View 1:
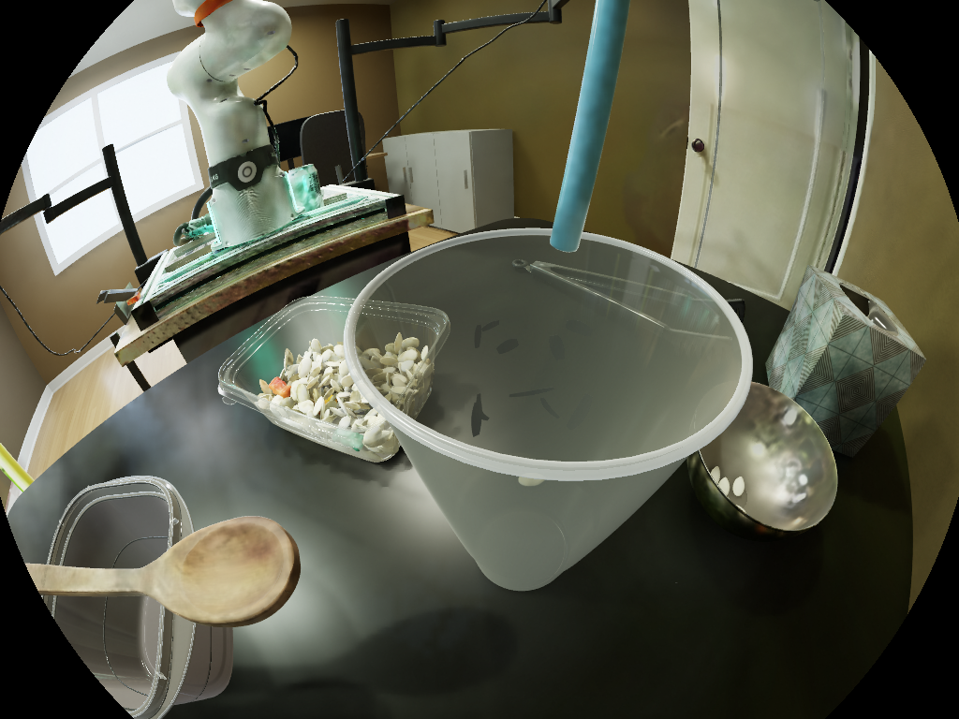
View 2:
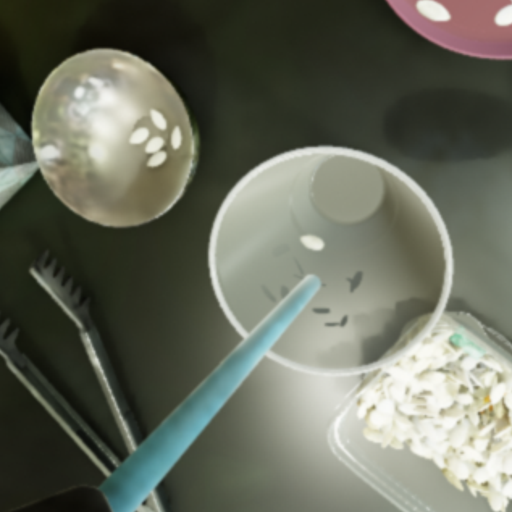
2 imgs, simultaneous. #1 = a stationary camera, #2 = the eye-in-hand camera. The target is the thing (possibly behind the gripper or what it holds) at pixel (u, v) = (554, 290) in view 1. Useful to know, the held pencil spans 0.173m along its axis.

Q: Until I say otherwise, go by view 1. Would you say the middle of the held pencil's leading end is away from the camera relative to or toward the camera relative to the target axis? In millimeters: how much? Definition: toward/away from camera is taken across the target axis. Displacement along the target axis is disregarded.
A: 3.6 mm away
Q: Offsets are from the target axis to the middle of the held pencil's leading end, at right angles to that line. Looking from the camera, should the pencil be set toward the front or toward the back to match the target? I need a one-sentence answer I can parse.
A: It should be set toward the front.
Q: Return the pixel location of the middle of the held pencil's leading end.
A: [563, 248]
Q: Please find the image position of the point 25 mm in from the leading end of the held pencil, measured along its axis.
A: [587, 143]
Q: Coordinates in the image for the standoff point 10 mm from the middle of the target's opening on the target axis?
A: [556, 251]
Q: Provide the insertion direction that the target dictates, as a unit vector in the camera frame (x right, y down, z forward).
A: [0.05, 0.77, 0.64]
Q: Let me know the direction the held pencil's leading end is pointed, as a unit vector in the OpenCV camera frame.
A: [-0.12, 0.75, 0.65]
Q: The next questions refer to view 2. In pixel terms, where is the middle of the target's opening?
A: [323, 268]
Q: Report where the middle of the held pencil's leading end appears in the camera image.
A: [313, 282]
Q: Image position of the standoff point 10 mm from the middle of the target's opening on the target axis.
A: [321, 277]
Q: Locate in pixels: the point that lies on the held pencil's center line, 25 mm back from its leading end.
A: [292, 304]
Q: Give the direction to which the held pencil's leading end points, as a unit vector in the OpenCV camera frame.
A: [0.36, -0.15, 0.92]
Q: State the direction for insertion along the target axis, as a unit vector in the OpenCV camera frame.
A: [0.21, -0.22, 0.95]
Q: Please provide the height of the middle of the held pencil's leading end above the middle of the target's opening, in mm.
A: 9.7
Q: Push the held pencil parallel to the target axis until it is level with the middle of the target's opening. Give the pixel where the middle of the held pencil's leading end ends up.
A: [316, 273]
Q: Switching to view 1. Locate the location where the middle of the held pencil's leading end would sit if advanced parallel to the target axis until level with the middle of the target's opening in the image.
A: [560, 284]
